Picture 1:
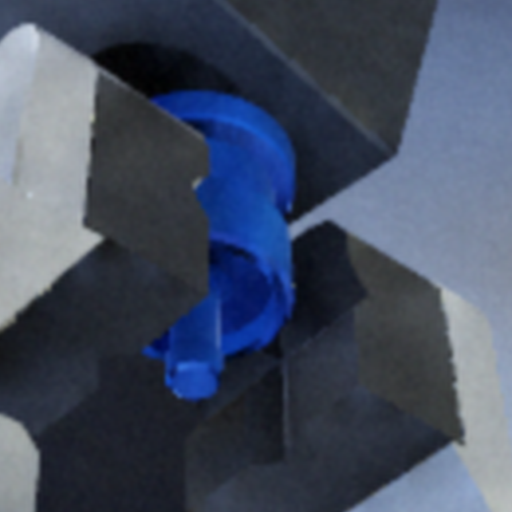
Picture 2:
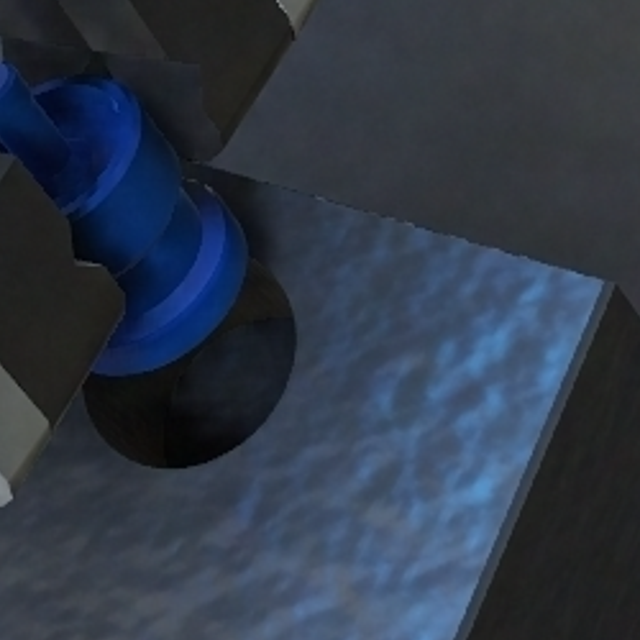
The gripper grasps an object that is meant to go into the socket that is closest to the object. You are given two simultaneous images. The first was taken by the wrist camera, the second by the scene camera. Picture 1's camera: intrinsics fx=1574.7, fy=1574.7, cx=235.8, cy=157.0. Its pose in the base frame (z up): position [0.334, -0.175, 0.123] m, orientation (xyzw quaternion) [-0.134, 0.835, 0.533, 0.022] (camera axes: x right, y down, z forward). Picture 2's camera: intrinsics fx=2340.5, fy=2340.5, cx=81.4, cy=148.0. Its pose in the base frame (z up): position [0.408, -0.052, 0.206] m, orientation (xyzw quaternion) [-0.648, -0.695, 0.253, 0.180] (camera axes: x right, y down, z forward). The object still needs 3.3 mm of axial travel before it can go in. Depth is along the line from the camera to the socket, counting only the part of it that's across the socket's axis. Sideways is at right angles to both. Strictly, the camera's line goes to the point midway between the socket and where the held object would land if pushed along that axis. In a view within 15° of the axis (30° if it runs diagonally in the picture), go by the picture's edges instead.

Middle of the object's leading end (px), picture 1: (198, 160)
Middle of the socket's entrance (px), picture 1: (161, 126)
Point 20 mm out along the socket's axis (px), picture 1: (81, 304)
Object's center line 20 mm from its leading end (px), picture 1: (193, 358)
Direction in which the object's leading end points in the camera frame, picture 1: [0.00, -0.66, 0.75]
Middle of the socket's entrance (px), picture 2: (186, 355)
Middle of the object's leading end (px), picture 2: (152, 289)
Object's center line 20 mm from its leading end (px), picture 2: (8, 104)
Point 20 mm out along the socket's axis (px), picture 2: (52, 240)
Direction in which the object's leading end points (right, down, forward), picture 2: [0.47, 0.61, 0.63]
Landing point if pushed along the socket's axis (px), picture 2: (173, 306)
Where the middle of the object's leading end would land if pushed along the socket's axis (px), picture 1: (209, 133)
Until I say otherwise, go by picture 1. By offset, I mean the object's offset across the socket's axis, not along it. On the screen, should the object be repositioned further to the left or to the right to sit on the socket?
It should be repositioned further to the left.
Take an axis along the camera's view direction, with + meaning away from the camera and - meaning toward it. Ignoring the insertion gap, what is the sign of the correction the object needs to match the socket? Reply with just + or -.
+
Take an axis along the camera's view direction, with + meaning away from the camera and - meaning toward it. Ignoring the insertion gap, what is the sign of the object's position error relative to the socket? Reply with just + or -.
-
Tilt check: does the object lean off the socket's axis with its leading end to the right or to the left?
Left
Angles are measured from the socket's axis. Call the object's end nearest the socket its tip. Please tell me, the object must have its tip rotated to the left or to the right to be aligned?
To the right.
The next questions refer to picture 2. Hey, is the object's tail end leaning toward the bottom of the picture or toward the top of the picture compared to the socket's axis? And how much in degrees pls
Up, 8°
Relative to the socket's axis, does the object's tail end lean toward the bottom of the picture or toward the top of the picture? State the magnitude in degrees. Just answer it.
Up, 8°
